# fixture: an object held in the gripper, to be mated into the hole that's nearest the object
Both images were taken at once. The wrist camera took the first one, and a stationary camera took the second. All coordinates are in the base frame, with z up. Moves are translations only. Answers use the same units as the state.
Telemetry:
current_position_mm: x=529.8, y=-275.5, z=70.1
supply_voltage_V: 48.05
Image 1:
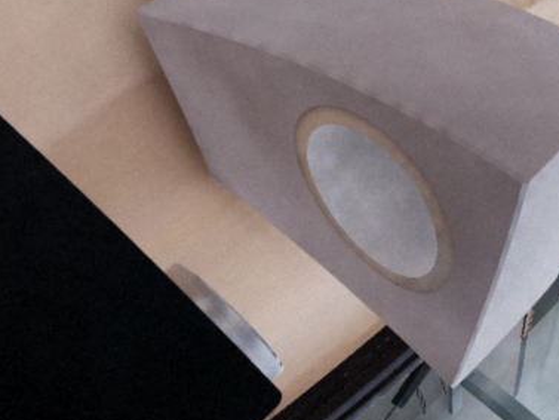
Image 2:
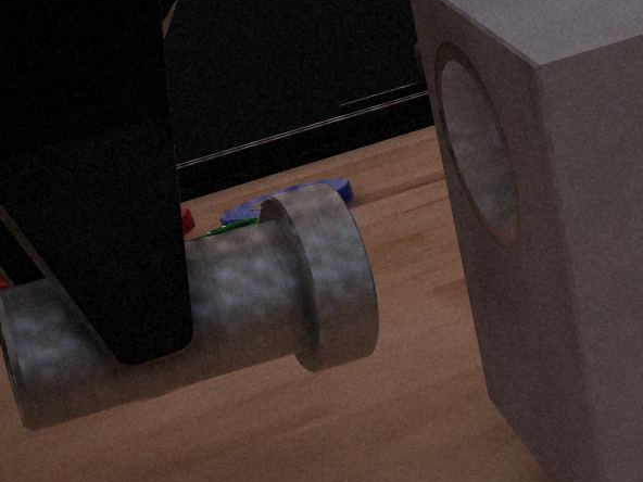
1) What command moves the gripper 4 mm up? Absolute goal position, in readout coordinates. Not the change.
x=529.8, y=-275.5, z=74.1
